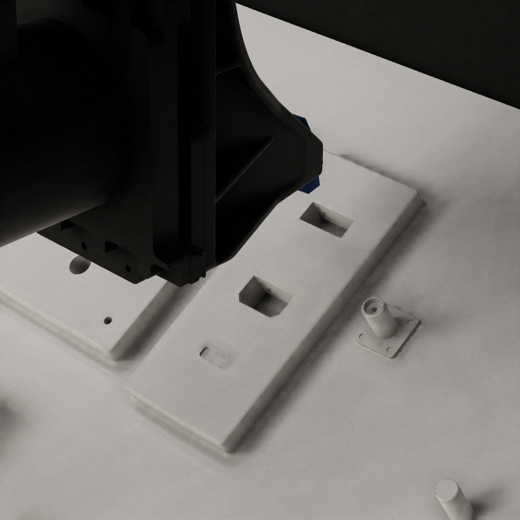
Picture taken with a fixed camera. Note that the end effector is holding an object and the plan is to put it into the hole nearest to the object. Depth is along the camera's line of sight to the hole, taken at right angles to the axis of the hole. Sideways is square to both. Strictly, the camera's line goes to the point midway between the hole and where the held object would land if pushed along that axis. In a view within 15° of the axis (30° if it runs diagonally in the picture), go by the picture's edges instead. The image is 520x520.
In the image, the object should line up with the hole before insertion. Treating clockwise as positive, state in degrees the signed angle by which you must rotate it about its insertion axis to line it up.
+4°

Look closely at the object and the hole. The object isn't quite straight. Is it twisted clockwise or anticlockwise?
anticlockwise

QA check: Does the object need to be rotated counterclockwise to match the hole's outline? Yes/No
No

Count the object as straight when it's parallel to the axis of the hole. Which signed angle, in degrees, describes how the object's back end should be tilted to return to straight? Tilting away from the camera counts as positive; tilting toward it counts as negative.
-11°

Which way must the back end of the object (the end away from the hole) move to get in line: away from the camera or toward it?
Toward it

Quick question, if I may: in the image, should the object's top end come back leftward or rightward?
It should come back 18° leftward.

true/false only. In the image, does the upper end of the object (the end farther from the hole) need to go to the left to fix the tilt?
true

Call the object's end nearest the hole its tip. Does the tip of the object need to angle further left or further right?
Further right

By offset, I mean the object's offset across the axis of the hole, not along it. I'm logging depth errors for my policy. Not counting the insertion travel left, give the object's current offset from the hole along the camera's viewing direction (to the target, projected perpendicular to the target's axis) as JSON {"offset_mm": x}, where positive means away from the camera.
{"offset_mm": -4.4}

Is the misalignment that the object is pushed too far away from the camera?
No

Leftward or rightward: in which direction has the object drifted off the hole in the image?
Leftward
